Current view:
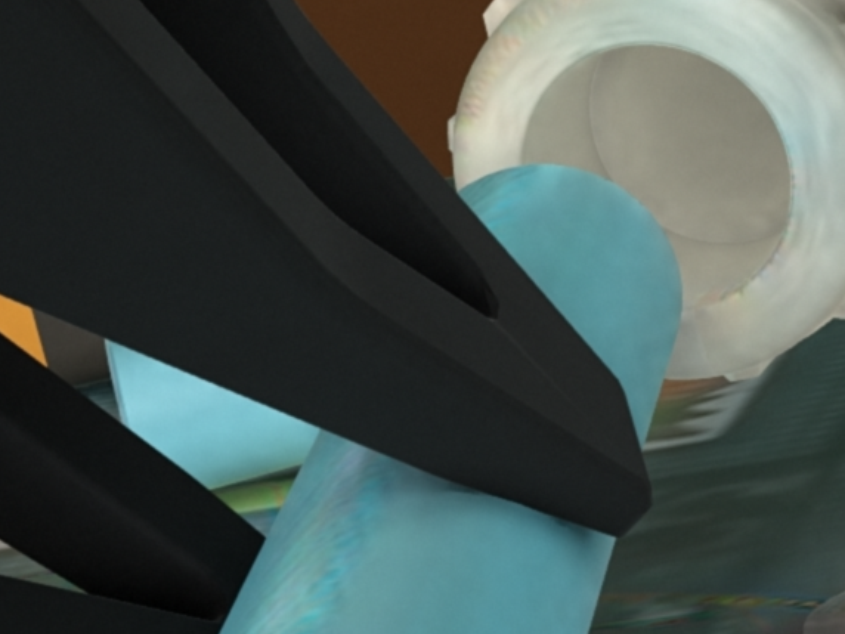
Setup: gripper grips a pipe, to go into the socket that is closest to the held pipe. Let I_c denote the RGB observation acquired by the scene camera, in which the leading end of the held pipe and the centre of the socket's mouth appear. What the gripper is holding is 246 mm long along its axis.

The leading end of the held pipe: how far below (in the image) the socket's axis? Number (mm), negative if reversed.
4
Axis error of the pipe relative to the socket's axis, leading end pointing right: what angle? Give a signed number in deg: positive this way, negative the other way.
-12
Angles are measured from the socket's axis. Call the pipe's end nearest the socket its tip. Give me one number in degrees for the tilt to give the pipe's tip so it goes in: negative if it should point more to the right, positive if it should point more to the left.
-12°
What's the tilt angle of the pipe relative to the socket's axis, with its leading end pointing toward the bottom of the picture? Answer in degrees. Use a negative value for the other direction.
0
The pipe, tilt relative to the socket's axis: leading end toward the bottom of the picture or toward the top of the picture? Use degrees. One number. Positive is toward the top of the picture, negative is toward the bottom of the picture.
0
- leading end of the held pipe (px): (545, 291)
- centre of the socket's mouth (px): (653, 179)
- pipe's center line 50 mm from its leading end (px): (446, 544)
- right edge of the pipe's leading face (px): (683, 297)
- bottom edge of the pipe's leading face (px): (546, 420)
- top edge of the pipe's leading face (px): (545, 159)
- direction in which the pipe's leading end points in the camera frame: [0.13, -0.34, 0.93]
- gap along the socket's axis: 16 mm
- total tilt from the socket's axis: 12°
